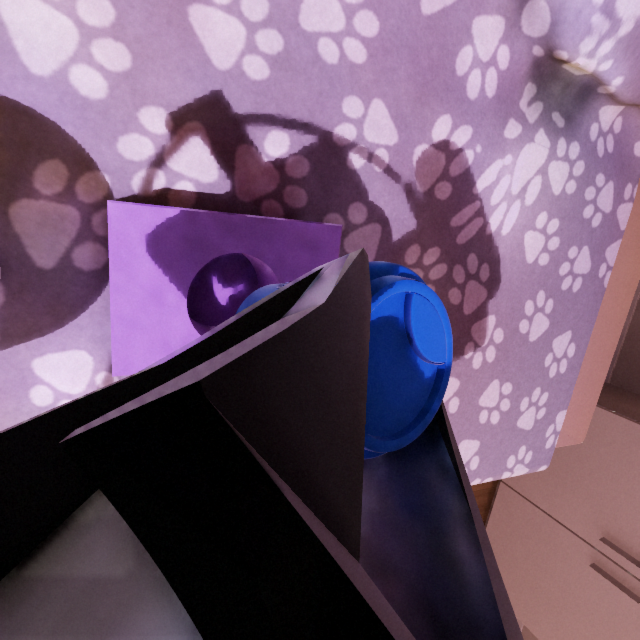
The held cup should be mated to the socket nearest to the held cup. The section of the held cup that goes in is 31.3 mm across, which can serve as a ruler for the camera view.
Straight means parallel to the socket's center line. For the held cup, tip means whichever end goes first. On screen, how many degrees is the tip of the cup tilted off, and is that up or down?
7°, down
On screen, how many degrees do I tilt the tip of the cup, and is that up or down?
7°, up
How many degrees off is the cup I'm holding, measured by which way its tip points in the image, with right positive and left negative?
-12°
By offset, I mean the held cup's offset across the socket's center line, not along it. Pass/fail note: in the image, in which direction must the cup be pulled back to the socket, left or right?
Left
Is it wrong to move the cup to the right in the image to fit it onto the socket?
Yes
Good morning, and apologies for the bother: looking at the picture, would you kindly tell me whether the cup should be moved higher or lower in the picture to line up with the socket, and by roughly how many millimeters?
Higher, by 1.7 mm
